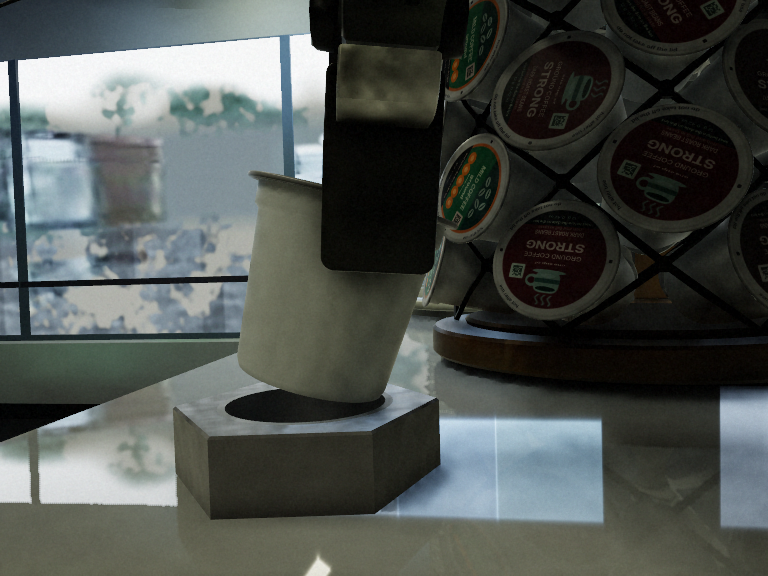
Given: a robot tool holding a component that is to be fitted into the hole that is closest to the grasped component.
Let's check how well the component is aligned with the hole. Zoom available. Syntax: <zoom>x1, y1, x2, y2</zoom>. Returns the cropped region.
<zoom>110, 180, 460, 530</zoom>
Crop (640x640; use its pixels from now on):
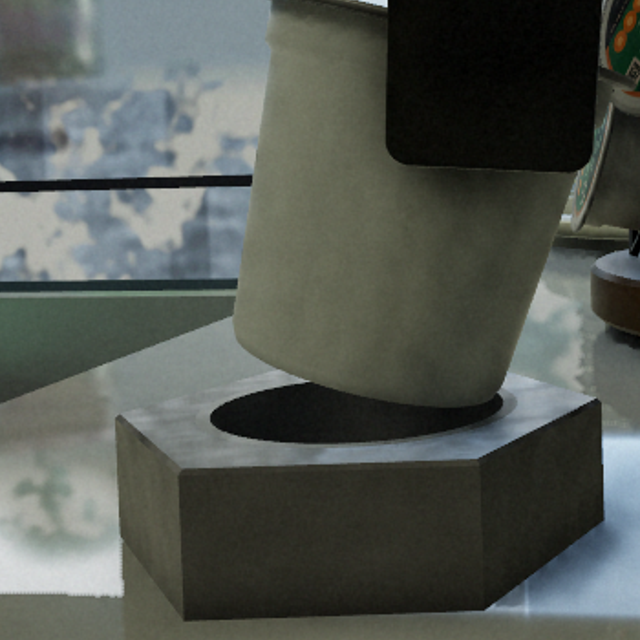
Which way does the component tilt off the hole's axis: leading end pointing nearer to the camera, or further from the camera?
Further
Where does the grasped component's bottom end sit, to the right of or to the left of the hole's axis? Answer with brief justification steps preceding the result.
Leading end at (366, 362), hole at (358, 405)
Gap along the axis ≈ 6.6 mm
Pushed straight in, it lands at (368, 411)
Its miss has a component of 9.2 px to the right
Scale that way ≈ 7.49 px/mm
Offset = 9.2 / 7.49 = 1.2 mm
Answer: Right
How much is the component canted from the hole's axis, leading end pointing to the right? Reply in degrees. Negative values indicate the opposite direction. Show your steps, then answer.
Leading end at (366, 362)
20 mm back along its center line: (402, 216)
If it were straight, that would be at (361, 211)
The difference has a component of 40.5 px to the right
At about 7.62 px/mm, that's 40.5 / 7.62 = 5.3 mm
Its rear end leans asin(5.3 / 20) = 15° that way, so its leading end points to the left
Answer: -15
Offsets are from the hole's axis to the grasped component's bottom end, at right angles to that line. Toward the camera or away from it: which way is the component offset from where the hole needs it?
Toward
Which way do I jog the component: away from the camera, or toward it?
away
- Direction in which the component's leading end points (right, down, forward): [-0.25, 0.97, 0.08]
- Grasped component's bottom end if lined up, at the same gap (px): (357, 357)
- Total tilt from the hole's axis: 16°
